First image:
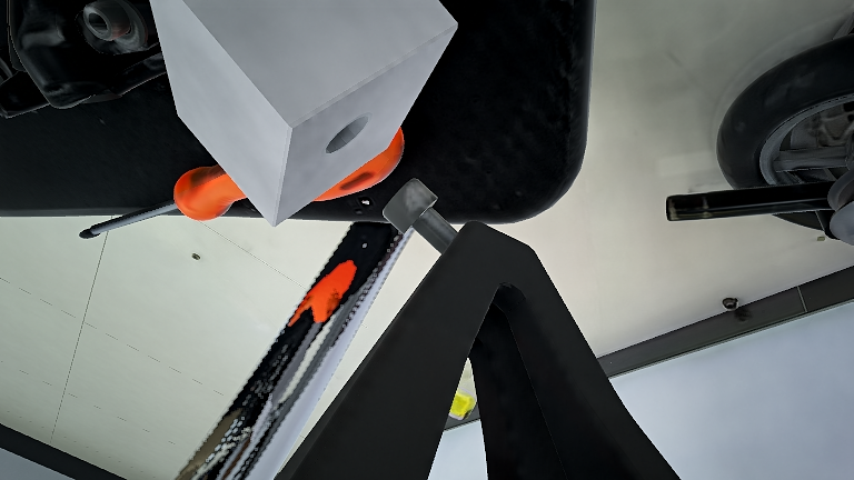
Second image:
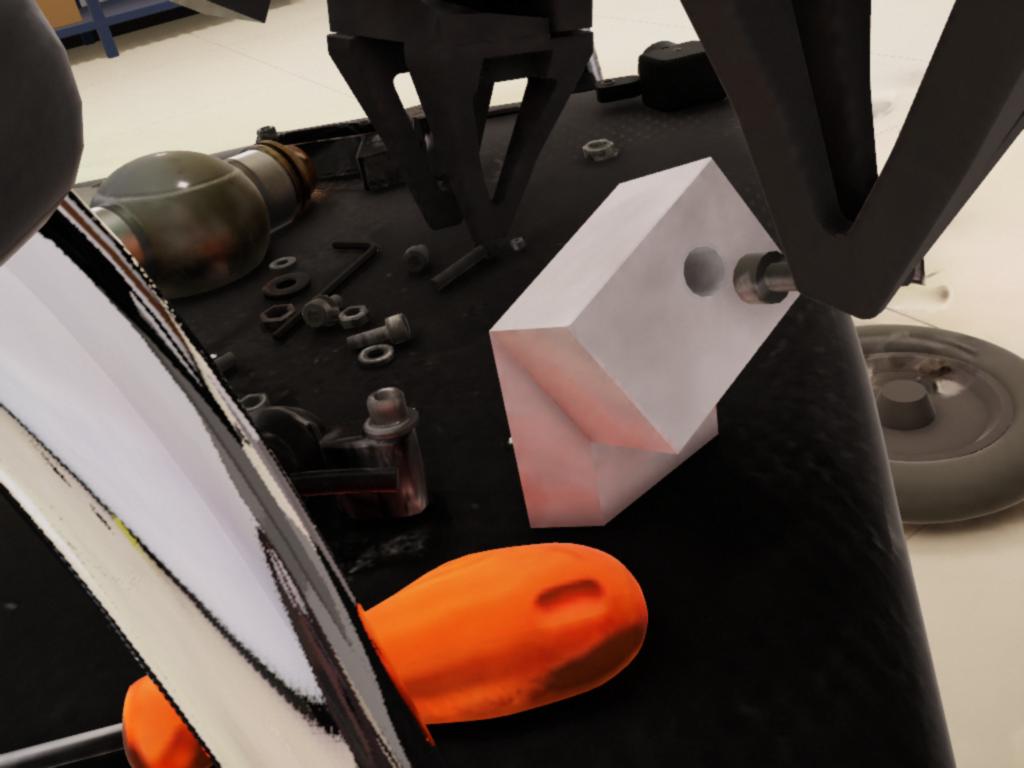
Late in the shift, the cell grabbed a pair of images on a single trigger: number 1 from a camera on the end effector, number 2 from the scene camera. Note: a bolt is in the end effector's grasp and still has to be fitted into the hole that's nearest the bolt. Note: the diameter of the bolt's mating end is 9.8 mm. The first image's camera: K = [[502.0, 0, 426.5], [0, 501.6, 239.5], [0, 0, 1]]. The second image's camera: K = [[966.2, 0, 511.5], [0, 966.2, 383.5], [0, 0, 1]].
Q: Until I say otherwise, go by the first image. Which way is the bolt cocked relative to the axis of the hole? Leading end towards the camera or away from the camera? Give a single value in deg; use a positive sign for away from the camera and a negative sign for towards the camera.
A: 1
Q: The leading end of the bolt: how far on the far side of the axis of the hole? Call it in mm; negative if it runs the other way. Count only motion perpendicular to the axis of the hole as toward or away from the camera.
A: 3
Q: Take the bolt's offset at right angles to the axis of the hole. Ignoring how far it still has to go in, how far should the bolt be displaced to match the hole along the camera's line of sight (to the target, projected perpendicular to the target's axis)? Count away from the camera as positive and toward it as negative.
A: -3 mm
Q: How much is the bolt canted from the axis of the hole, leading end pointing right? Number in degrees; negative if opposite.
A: -7
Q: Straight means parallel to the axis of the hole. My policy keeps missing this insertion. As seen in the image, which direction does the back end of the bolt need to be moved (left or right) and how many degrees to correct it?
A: Left, 7 degrees
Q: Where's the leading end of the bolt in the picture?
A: (398, 195)
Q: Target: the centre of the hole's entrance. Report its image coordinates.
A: (347, 135)
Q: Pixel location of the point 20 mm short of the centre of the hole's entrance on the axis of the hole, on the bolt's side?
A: (416, 216)
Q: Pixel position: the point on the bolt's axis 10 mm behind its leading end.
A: (436, 230)
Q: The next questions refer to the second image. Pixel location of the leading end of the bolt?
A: (749, 278)
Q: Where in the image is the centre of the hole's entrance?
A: (704, 271)
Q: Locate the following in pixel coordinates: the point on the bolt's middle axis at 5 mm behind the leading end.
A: (769, 277)
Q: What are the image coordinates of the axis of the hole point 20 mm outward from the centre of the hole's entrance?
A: (773, 262)
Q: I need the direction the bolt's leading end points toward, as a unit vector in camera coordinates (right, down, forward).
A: [-0.56, -0.05, 0.83]
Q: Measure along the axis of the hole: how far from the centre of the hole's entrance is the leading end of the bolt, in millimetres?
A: 14 mm
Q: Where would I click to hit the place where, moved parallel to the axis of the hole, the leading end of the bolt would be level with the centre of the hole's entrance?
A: (700, 284)
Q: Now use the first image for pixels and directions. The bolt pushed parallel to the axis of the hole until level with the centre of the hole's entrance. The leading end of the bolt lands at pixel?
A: (349, 137)
